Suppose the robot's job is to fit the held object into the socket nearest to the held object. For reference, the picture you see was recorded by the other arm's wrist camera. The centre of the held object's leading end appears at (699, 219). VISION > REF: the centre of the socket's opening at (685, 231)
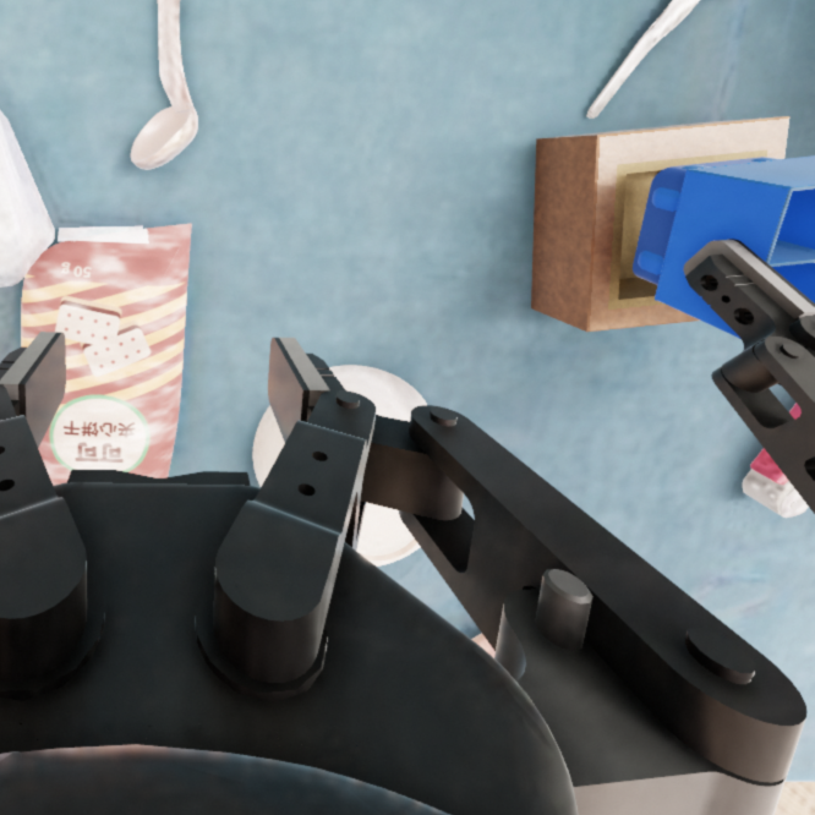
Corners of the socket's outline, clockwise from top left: (626, 173), (756, 160), (742, 287), (618, 299)
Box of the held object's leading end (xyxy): [628, 155, 777, 279]
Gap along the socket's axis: 13.0 mm
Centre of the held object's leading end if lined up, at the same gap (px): (713, 235)
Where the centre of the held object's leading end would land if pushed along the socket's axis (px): (672, 216)

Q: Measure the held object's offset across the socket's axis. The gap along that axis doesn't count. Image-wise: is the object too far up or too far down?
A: Too far up

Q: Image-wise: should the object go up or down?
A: Down

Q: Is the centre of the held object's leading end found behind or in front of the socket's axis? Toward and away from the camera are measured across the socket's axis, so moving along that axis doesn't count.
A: In front

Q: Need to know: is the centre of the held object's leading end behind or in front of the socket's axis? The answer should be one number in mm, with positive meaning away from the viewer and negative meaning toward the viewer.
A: -9.7

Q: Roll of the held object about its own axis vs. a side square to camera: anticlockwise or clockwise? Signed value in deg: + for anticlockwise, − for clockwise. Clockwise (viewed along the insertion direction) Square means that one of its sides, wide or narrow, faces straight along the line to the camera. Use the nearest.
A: +20

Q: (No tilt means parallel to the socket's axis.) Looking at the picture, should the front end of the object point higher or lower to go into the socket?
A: lower

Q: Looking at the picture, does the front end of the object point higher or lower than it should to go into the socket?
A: higher
